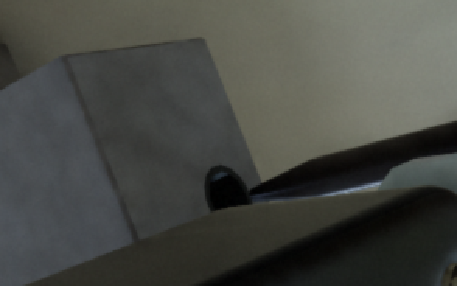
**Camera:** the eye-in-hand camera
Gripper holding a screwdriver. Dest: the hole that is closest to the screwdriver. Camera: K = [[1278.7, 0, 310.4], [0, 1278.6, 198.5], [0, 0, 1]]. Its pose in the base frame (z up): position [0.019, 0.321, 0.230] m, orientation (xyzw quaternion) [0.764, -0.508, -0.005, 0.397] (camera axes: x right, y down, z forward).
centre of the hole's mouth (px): (229, 199)
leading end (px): (253, 194)
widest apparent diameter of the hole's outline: 59 px
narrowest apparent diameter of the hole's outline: 35 px
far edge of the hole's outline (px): (245, 192)
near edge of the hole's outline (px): (212, 206)
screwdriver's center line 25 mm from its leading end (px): (396, 158)
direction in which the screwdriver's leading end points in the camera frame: [-0.78, 0.19, 0.60]
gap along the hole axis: 1.5 mm
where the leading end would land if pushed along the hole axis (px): (245, 198)

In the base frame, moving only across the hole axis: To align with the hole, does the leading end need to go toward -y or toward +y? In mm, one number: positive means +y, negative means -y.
3.6

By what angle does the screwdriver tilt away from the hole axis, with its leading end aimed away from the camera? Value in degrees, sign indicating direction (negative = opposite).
4

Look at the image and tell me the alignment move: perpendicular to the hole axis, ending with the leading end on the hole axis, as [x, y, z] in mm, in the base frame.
[0.1, 3.6, 1.4]

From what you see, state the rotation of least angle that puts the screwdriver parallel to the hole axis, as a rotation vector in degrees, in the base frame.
[2, 8, 1]

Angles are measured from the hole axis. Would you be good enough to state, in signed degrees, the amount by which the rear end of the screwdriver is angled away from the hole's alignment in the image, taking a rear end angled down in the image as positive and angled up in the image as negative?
+7°

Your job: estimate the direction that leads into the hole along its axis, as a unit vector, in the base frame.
[-0.85, 0.22, -0.48]

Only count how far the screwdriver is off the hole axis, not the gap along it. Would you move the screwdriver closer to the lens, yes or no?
Yes
